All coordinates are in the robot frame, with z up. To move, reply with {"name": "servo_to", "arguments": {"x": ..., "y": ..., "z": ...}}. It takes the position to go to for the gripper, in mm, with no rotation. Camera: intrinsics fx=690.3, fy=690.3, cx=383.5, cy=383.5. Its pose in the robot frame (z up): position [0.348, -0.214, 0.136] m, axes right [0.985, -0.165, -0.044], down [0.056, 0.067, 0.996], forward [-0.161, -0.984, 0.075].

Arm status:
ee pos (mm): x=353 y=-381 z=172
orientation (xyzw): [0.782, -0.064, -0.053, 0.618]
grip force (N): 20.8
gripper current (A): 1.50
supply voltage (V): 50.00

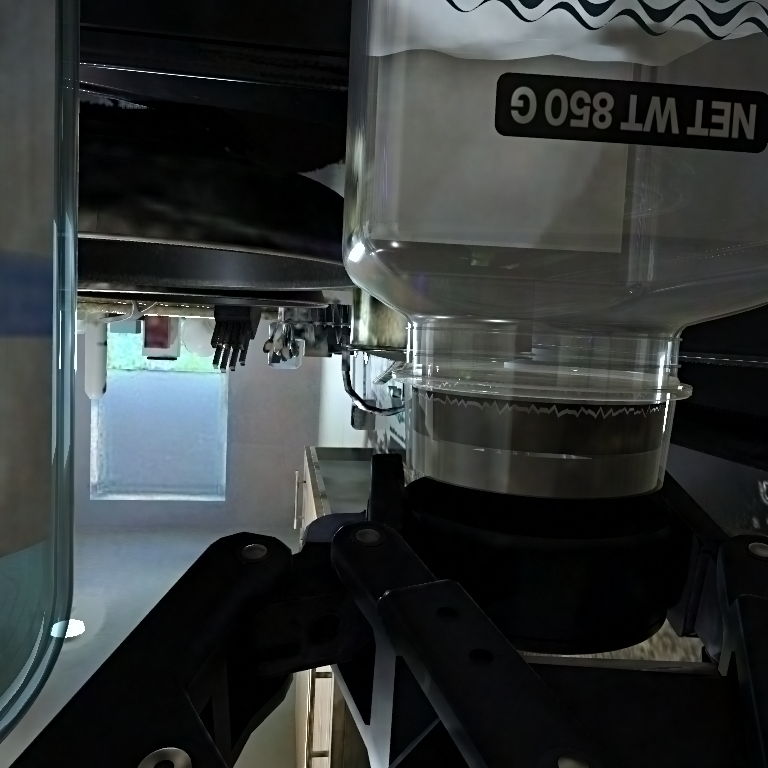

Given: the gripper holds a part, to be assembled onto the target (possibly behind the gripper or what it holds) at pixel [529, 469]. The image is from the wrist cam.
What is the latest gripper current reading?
1.50 A
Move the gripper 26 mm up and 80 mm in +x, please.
{"name": "servo_to", "arguments": {"x": 433, "y": -381, "z": 198}}
